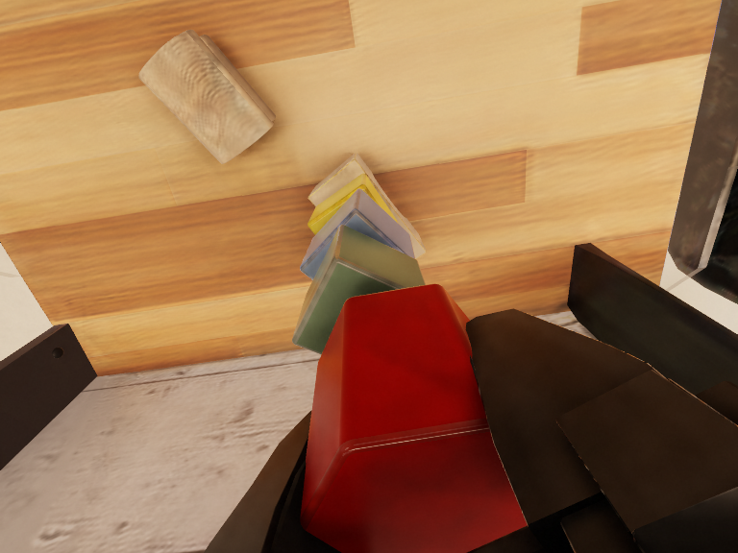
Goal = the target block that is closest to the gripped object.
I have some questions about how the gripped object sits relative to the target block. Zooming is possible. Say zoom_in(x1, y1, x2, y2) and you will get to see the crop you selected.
zoom_in(200, 163, 590, 553)
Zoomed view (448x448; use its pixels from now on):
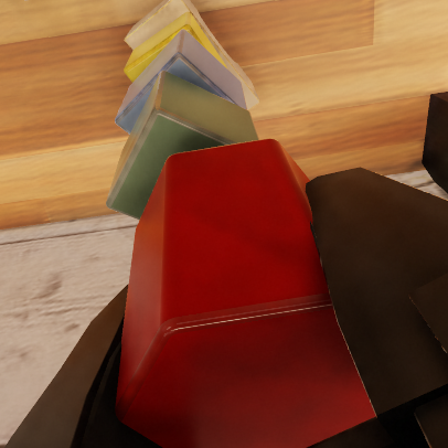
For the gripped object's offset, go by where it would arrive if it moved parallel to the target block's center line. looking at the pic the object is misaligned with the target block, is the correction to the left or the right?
to the left
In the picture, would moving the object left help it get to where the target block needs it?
Yes
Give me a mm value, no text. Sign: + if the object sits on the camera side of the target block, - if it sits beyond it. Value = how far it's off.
-5.0
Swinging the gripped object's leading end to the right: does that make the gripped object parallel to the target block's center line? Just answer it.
yes
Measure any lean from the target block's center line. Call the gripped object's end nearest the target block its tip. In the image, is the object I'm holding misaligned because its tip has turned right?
No
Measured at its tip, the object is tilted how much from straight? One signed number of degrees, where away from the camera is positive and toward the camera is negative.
-3°
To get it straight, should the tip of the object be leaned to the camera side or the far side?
Lean it 3° to the far side.
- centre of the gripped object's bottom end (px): (230, 215)
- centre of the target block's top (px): (184, 184)
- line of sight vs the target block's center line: 32°
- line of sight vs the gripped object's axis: 40°
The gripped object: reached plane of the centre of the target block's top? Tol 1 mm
no
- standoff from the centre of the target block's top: 6.6 mm
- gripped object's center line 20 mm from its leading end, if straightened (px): (242, 283)
